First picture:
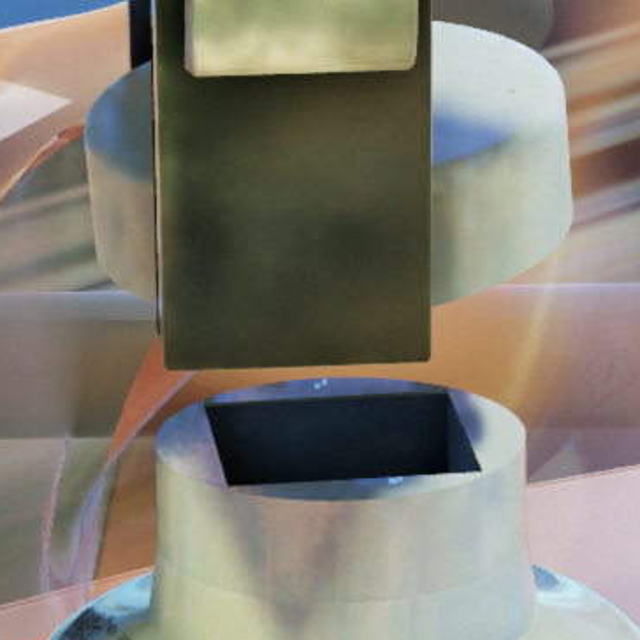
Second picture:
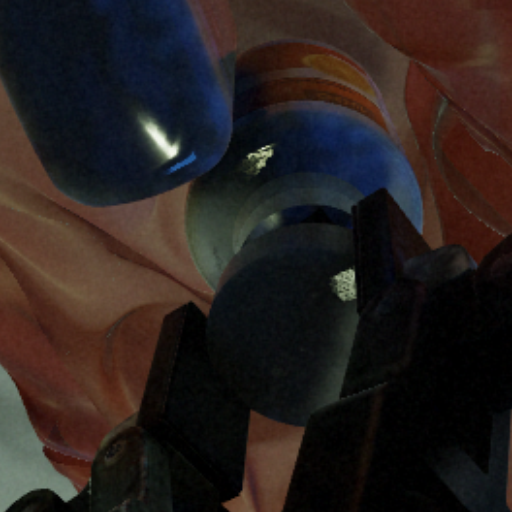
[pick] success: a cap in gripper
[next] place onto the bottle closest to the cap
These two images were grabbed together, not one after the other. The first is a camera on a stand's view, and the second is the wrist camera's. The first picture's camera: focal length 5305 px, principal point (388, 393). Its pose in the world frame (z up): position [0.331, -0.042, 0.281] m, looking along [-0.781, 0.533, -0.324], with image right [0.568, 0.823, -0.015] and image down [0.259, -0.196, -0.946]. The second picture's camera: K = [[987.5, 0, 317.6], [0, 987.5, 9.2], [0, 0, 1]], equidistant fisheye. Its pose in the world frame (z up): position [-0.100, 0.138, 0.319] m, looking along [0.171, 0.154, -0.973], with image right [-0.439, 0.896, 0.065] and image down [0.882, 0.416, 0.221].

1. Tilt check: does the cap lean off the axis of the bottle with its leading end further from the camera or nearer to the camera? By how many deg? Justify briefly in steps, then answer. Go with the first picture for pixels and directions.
Leading end at (334, 227)
10 mm back along its center line: (324, 114)
If it were straight, that would be at (332, 110)
The difference has a component of 3.1 px nearer to the camera
At about 3.35 px/mm, that's 3.1 / 3.35 = 0.9 mm
Its back end leans asin(0.9 / 10) = 5° that way, so its leading end points further from the camera
Answer: further, 5°
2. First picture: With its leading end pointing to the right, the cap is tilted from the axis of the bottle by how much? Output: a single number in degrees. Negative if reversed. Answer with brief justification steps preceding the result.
Leading end at (334, 227)
10 mm back along its center line: (324, 114)
If it were straight, that would be at (332, 110)
The difference has a component of 7.7 px to the left
At about 12.23 px/mm, that's 7.7 / 12.23 = 0.6 mm
Its back end leans asin(0.6 / 10) = 3° that way, so its leading end points to the right
Answer: 3
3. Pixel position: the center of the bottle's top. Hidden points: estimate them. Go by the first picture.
(340, 436)
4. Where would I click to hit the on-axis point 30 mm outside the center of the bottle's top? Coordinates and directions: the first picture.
(333, 90)
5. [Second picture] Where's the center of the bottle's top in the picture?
(310, 271)
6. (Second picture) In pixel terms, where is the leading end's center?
(315, 314)
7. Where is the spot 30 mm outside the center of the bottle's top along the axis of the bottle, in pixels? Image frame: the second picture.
(319, 346)
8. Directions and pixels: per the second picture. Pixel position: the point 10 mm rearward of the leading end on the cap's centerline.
(312, 341)
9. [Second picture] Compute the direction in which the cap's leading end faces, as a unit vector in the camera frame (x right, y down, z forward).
[0.05, -0.21, 0.98]
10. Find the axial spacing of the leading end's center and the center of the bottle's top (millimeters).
18.4 mm
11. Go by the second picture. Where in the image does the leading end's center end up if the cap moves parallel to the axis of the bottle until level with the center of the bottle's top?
(309, 270)
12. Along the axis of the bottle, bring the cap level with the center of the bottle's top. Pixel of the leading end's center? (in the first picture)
(338, 437)
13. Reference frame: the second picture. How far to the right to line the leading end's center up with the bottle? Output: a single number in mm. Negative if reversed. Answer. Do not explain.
0.1
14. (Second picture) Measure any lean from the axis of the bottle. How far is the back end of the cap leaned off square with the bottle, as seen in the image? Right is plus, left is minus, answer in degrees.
-6°
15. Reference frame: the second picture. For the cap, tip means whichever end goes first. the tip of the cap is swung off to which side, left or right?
right
